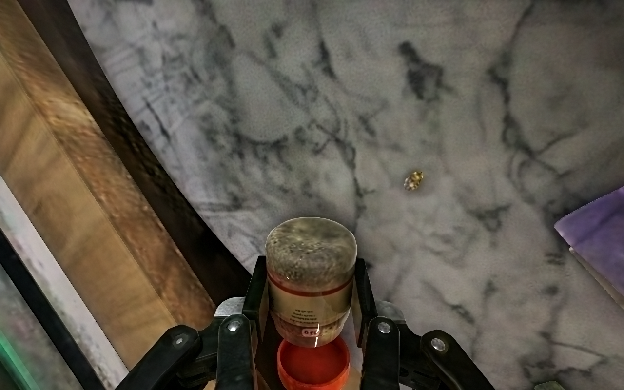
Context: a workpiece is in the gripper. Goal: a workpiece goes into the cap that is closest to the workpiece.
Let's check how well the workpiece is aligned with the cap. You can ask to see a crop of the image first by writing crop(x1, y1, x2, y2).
crop(200, 140, 450, 390)
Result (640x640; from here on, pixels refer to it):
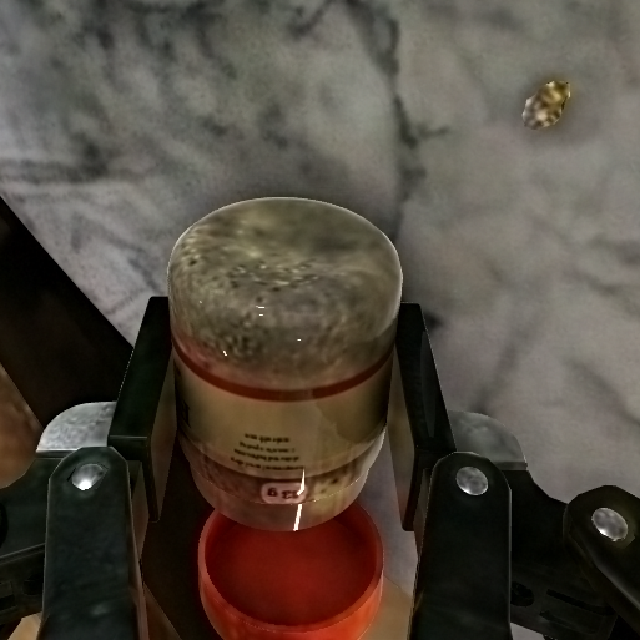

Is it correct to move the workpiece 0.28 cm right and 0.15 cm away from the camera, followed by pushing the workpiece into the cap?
No. Swing the workpiece's rear end 7° away from the camera, pivoting on its leading end. Then make that move, and push it straight in.
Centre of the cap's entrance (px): (290, 544)
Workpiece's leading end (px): (279, 449)
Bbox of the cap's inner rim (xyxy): [204, 481, 378, 626]
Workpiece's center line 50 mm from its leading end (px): (286, 255)
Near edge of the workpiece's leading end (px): (277, 531)
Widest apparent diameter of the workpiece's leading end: 180 px
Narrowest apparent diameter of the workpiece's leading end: 145 px
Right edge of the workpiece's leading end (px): (369, 452)
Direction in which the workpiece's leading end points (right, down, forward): [-0.03, 0.92, 0.39]
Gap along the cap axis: 2.75 cm
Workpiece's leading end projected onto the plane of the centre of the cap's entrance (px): (279, 549)
